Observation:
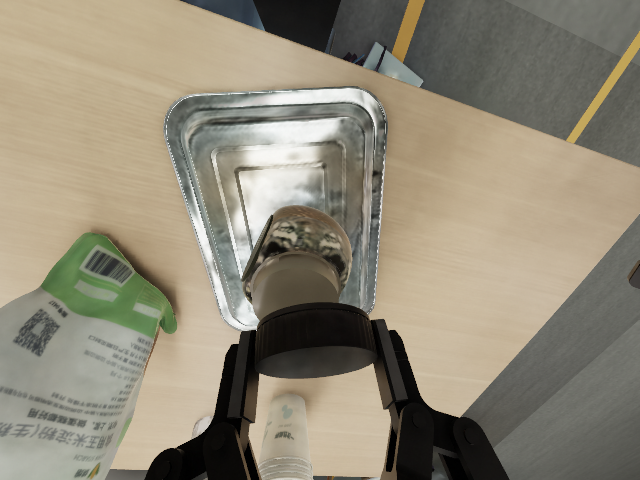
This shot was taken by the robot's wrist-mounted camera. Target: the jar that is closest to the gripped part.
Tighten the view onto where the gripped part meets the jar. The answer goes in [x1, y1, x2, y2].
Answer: [200, 230, 450, 480]
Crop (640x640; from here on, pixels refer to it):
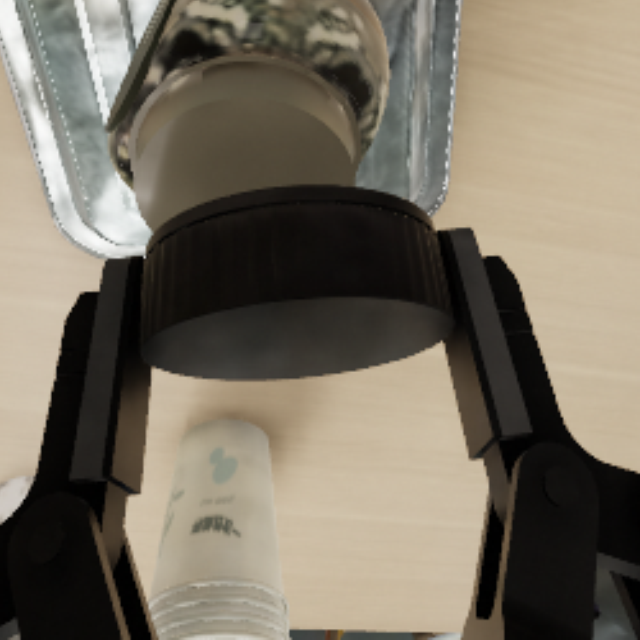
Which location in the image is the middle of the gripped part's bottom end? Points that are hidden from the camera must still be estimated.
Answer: (292, 249)
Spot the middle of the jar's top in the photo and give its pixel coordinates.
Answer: (245, 190)
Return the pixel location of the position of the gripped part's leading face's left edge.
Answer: (147, 258)
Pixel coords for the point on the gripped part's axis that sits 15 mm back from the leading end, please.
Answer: (296, 322)
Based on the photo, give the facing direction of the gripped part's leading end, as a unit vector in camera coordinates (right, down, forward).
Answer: [-0.08, -0.75, 0.65]
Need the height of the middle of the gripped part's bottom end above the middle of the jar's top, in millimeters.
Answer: 19.3 mm
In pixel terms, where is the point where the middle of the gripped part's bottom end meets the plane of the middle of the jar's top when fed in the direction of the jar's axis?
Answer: (288, 189)
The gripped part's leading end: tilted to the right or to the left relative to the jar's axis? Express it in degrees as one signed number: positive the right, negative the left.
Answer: -2
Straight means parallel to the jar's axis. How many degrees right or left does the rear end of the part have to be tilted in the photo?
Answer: 2° left.
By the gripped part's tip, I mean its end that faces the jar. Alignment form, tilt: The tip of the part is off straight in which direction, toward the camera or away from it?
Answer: The tip is off straight by 23° toward the camera.
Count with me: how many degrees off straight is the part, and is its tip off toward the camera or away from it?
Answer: 23 degrees, toward the camera.
